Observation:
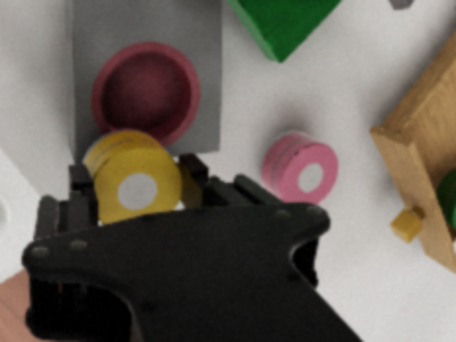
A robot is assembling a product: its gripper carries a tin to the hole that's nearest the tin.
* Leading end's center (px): (123, 168)
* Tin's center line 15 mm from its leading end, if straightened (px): (131, 181)
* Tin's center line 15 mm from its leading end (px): (130, 180)
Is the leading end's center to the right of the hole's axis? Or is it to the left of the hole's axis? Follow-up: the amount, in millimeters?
Left, 10 mm
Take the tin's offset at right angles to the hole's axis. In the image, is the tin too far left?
Yes
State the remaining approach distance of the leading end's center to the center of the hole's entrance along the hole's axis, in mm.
Can't tell exactly from this far: about 0 to 21 mm. A closer look would help.
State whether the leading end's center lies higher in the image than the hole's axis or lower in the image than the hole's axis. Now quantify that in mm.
Lower, 31 mm
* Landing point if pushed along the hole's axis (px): (121, 165)
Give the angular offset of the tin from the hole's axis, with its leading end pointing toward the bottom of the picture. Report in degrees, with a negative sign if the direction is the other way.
0
